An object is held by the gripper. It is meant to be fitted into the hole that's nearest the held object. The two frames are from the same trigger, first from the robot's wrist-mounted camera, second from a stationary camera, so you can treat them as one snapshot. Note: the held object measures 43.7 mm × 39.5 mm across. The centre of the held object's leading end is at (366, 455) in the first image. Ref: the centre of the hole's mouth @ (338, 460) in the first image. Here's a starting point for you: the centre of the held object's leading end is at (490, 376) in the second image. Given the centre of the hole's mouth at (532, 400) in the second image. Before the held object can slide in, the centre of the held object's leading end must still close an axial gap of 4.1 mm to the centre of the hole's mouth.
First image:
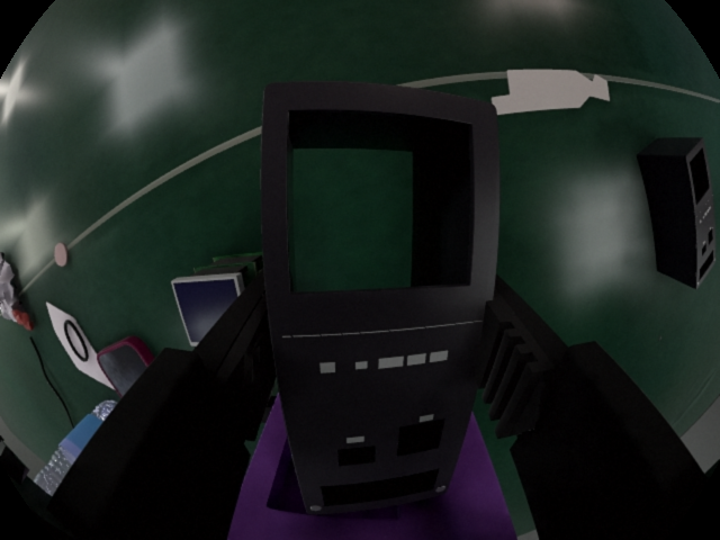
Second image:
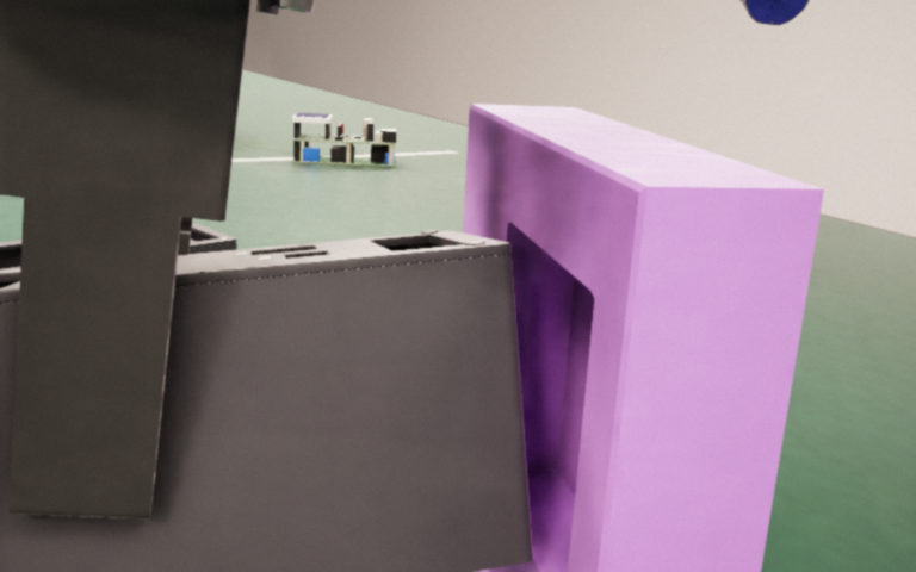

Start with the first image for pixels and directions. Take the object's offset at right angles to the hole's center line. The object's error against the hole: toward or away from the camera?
Toward
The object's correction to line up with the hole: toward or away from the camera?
Away
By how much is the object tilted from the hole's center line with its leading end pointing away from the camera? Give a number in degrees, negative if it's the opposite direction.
-5
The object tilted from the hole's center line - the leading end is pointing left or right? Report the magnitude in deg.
0°
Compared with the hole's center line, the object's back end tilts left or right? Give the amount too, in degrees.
0°
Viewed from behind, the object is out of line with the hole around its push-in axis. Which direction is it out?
Counterclockwise
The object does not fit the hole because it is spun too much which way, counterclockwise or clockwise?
counterclockwise
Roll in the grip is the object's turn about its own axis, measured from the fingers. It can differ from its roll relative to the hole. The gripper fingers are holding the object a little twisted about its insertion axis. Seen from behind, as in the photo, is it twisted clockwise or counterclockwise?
Counterclockwise
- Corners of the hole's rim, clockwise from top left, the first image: (294, 412), (394, 417), (402, 518), (265, 507)
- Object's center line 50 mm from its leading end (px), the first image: (367, 318)
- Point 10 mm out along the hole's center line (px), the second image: (465, 402)
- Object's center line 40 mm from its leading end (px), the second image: (223, 409)
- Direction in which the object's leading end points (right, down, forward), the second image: [0.98, -0.10, 0.20]
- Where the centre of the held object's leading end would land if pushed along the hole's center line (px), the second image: (516, 375)
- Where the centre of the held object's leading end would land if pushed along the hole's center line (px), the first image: (365, 462)
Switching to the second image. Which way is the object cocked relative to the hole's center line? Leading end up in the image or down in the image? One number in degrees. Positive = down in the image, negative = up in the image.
-5
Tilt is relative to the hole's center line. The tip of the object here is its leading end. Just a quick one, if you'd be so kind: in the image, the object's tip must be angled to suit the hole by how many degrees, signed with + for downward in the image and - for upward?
+5°
